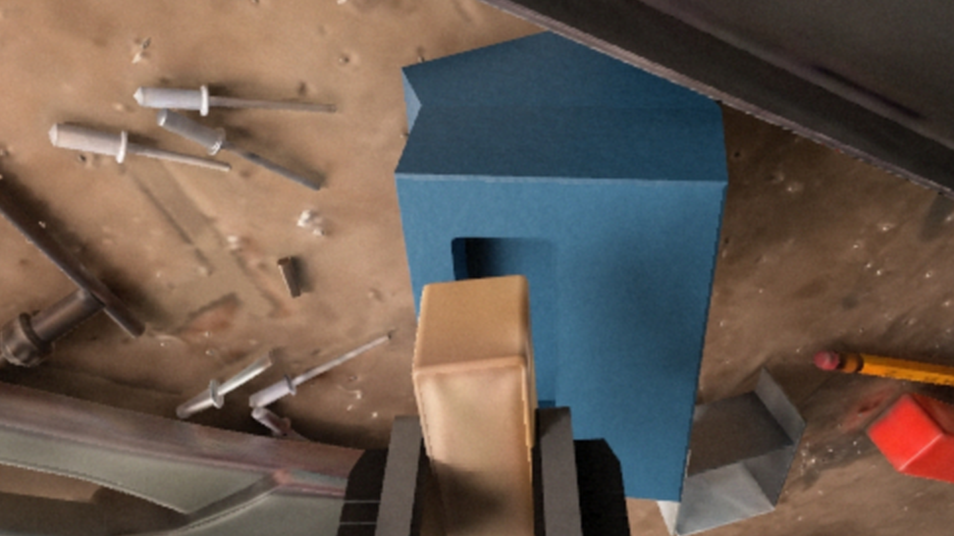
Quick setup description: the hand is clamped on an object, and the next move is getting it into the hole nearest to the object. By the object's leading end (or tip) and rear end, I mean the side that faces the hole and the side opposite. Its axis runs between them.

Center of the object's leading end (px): x=491, y=407
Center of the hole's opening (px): x=508, y=348
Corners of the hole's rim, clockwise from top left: x=449, y=234, x=553, y=238, x=556, y=441, x=472, y=435
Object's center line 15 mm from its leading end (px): x=489, y=471
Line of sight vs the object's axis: 45°
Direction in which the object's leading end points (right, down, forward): [0.05, -0.62, 0.78]
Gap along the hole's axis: 33.8 mm
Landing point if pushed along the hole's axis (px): x=514, y=285
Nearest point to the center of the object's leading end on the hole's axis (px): x=485, y=470
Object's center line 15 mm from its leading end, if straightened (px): x=478, y=475
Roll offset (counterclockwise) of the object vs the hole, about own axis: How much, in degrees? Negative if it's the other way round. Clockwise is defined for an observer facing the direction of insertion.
2
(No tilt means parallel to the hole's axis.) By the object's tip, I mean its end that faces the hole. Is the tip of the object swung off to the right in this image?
No.
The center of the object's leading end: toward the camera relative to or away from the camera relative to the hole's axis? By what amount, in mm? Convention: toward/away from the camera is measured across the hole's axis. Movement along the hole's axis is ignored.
18.8 mm toward
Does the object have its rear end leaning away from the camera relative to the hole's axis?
No
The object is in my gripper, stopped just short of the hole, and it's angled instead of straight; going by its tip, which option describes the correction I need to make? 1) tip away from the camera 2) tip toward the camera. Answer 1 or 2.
2
